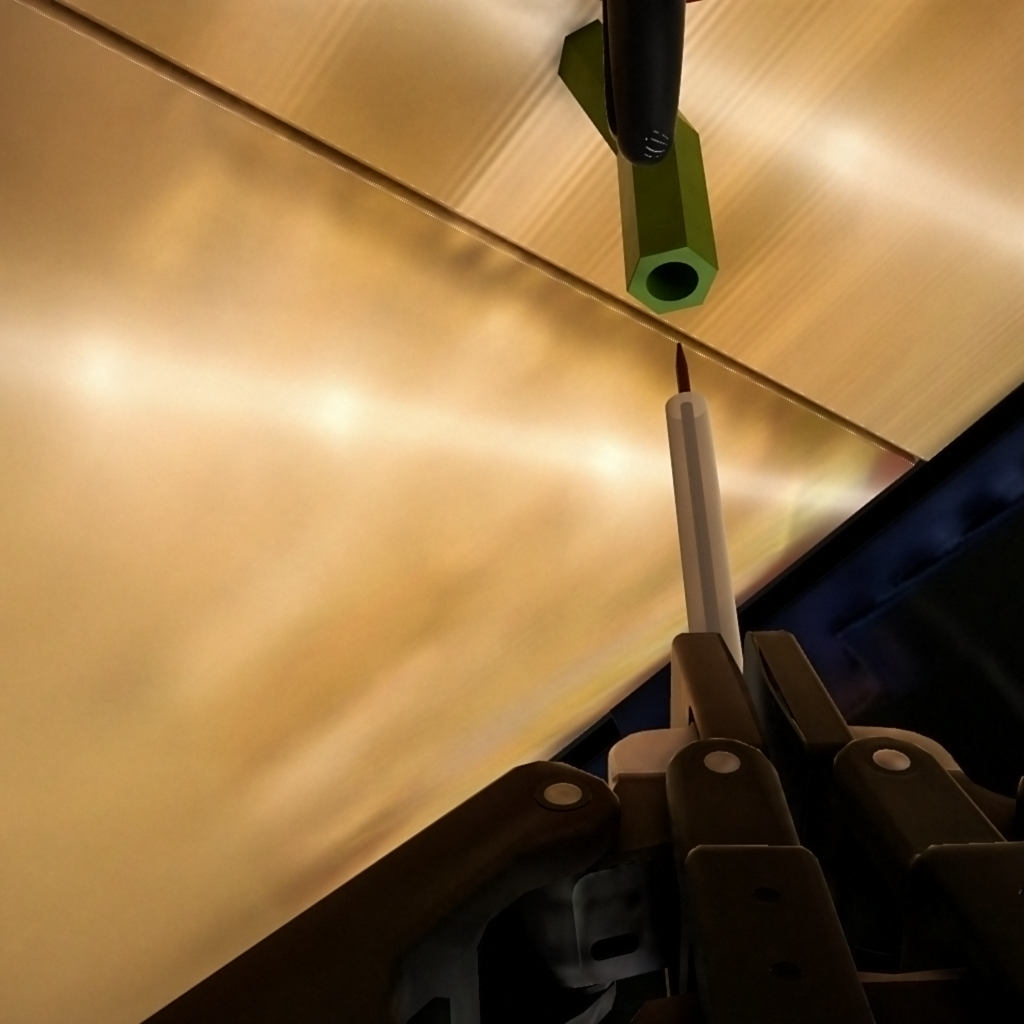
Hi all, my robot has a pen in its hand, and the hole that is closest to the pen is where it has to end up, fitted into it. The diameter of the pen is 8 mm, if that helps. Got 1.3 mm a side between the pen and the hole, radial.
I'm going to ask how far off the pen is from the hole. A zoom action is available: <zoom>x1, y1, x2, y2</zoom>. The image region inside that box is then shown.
<zoom>570, 240, 810, 480</zoom>
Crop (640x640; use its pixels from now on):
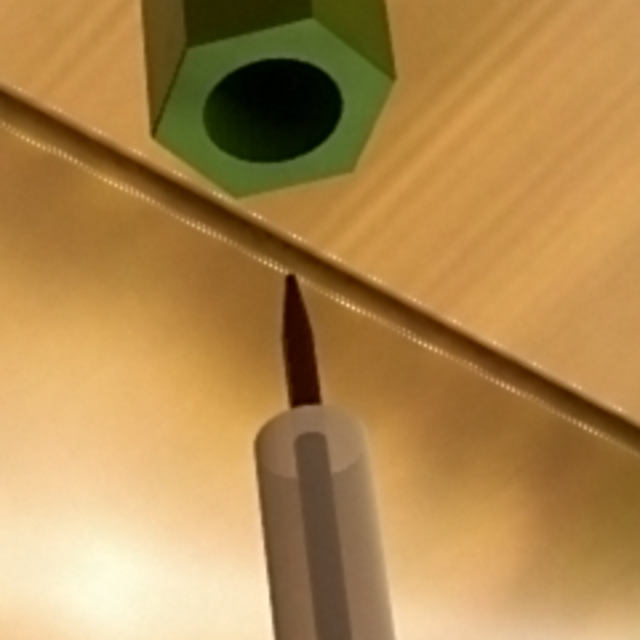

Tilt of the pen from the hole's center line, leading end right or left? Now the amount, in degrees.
0.4 degrees left

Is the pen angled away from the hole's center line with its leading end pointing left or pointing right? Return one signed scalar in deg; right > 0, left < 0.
-0.4

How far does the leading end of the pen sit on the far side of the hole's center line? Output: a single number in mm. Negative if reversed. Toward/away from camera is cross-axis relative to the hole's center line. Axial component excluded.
3.4

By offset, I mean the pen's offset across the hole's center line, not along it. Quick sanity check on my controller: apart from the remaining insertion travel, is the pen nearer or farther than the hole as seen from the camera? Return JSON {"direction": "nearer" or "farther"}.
{"direction": "farther"}
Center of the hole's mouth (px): x=272, y=111
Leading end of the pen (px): x=290, y=277
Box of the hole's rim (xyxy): [202, 58, 342, 162]
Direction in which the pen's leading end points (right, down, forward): [0.00, -0.82, 0.58]
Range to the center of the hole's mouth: 22.8 cm
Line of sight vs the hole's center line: 42.7 degrees
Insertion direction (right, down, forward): [0.01, -0.81, 0.59]
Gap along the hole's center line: 14.1 mm
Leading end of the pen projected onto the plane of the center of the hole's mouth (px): x=276, y=144
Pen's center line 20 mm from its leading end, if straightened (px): x=313, y=483
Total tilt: 0.9 degrees
